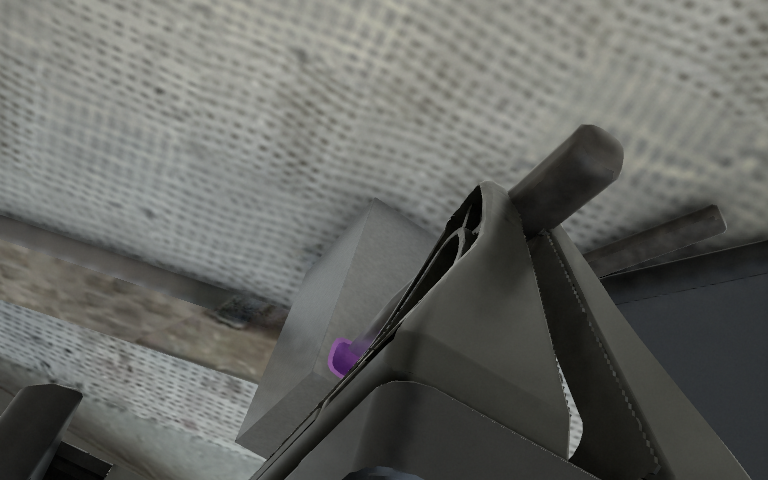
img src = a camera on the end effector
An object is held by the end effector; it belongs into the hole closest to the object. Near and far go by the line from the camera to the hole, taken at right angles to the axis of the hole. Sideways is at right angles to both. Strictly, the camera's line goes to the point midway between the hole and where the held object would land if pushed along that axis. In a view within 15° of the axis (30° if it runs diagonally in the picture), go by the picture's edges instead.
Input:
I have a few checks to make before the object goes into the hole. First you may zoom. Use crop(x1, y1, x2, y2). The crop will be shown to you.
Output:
crop(310, 310, 410, 410)
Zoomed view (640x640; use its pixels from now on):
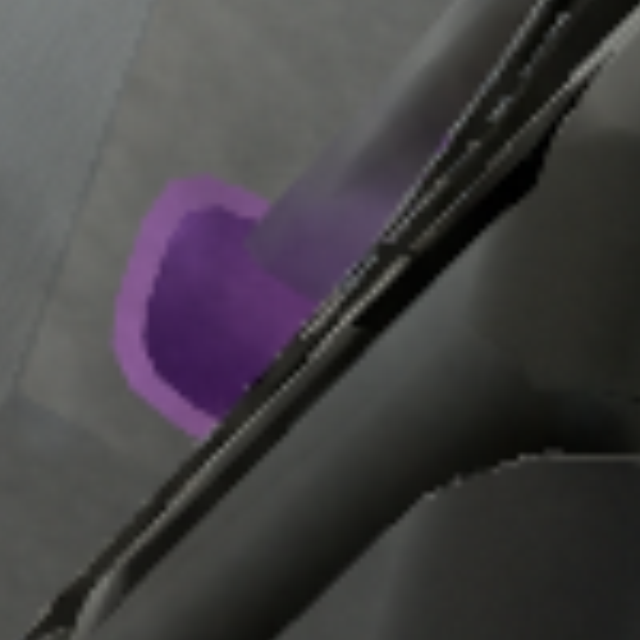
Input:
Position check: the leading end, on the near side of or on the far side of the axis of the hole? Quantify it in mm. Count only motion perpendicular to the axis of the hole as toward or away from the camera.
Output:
2.0 mm to the far side
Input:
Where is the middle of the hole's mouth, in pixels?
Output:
(260, 333)
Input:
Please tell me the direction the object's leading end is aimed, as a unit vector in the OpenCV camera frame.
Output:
[-0.43, 0.46, 0.78]
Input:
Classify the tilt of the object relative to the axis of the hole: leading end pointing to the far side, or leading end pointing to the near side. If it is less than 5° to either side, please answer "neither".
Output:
far side
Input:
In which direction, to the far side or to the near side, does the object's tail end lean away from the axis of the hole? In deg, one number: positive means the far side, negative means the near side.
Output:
-11
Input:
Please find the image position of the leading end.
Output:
(320, 276)
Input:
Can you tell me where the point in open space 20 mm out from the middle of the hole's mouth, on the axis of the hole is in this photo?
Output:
(537, 91)
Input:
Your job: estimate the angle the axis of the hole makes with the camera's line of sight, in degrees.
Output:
42
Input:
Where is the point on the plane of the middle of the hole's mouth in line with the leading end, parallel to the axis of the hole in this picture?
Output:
(286, 306)
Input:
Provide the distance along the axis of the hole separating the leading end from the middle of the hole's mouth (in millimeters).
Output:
2.6
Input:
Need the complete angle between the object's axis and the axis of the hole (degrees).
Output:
12
